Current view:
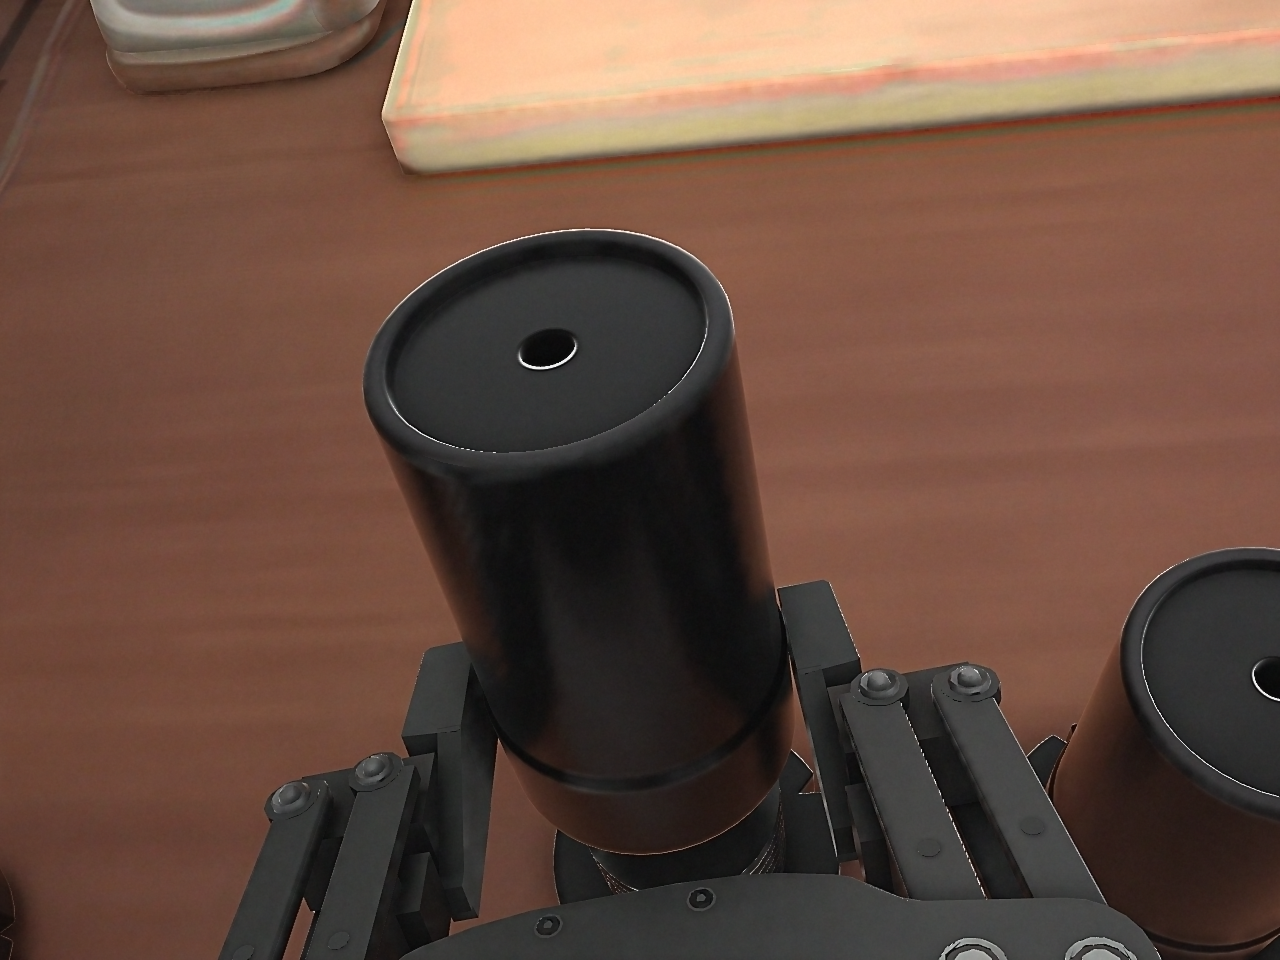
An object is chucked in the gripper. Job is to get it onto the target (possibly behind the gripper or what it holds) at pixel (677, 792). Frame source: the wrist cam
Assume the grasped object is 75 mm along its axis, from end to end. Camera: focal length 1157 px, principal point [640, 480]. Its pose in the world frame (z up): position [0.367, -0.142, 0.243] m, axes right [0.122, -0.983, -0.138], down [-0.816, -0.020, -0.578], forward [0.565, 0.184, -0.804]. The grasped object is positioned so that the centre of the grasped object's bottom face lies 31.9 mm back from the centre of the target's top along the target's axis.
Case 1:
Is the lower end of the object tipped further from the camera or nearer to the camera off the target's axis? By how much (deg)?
8.6° nearer

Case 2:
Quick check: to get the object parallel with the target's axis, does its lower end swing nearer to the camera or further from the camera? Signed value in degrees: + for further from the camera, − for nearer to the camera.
8.6

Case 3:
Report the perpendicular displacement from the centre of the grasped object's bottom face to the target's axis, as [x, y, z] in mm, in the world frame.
[0.8, -0.1, 0.0]

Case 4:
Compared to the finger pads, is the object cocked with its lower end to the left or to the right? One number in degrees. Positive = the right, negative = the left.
0.3

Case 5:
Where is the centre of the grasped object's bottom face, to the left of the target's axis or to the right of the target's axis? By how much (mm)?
0 mm

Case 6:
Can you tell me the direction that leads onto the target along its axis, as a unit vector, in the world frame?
[0.00, 0.00, -1.00]

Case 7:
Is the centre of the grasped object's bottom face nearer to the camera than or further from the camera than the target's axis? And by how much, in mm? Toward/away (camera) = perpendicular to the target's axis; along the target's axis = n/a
1 mm nearer

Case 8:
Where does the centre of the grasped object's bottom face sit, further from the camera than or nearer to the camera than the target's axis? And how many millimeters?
1 mm nearer
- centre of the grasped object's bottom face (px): [651, 721]
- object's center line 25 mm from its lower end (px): [623, 621]
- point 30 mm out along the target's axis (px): [654, 721]
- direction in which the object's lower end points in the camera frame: [0.16, 0.69, 0.71]
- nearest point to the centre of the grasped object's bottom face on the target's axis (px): [653, 716]
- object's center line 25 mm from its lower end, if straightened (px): [627, 644]
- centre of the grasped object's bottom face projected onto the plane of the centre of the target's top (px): [675, 797]
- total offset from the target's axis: 1 mm
